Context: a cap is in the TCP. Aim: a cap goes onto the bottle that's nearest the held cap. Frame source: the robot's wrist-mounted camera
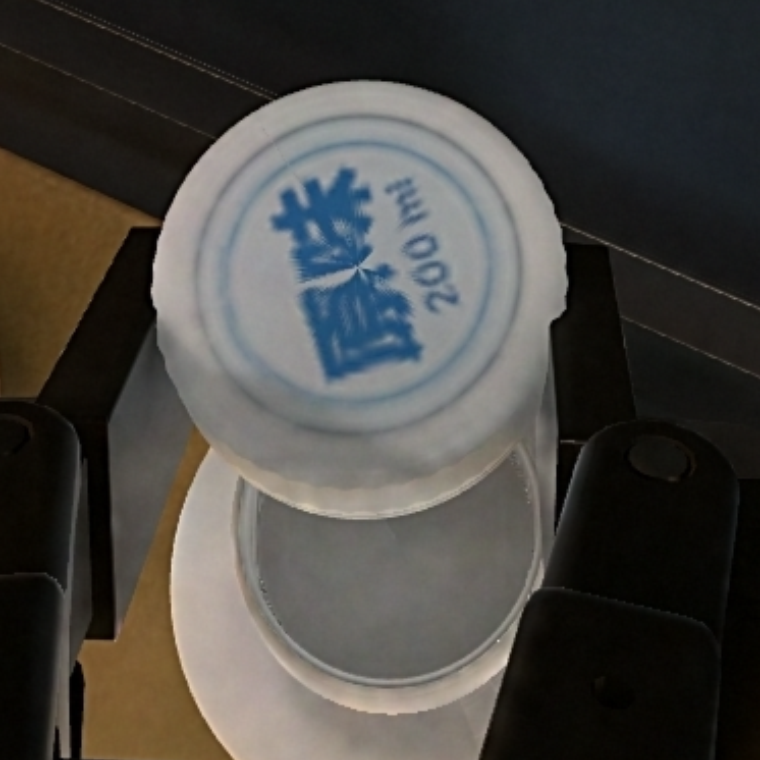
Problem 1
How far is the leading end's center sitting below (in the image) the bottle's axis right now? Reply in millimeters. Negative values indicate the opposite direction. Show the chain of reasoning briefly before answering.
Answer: Leading end at (368, 315), bottle at (391, 517)
Gap along the axis ≈ 10.2 mm
Pushed straight on, it lands at (372, 340)
Its miss has a component of 176.6 px toward the top of the picture
Scale that way ≈ 9.73 px/mm
Offset = 176.6 / 9.73 = 18.2 mm
=> -18.2
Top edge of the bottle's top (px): (394, 353)
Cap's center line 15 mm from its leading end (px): (359, 272)
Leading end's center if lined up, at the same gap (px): (388, 501)
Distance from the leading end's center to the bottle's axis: 18.3 mm
